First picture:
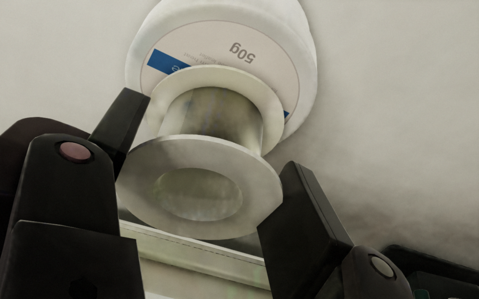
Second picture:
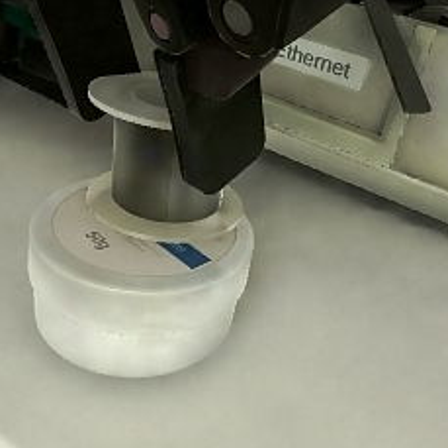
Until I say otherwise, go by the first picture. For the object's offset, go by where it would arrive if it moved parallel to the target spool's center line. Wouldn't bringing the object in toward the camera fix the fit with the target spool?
Yes
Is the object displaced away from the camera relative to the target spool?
Yes
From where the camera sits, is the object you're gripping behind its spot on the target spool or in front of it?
Behind
